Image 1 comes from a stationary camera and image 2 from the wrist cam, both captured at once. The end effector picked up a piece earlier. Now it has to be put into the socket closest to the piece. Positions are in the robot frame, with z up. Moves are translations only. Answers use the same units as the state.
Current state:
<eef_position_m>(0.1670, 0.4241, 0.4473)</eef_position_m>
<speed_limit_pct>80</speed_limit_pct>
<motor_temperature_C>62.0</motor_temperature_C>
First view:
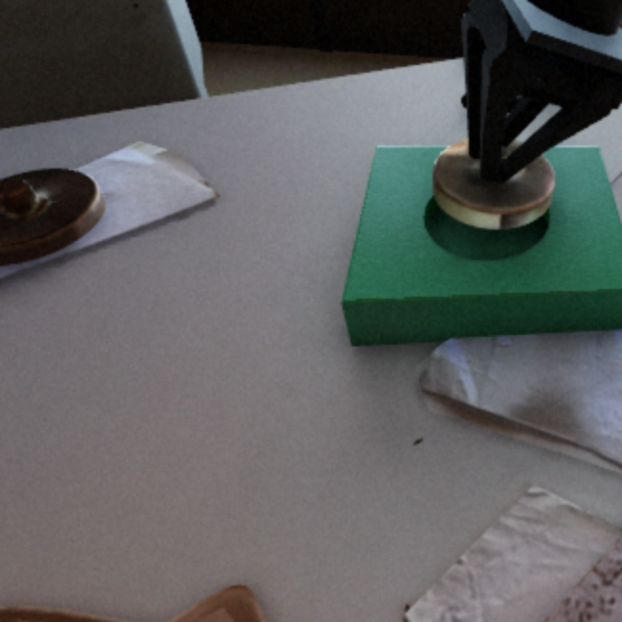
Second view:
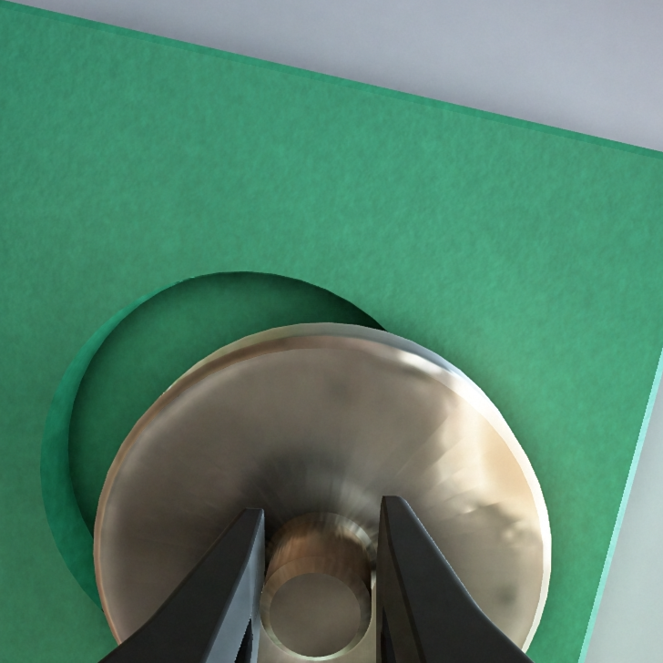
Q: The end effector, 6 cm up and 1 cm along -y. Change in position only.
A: (0.0000, -0.0100, 0.0600)
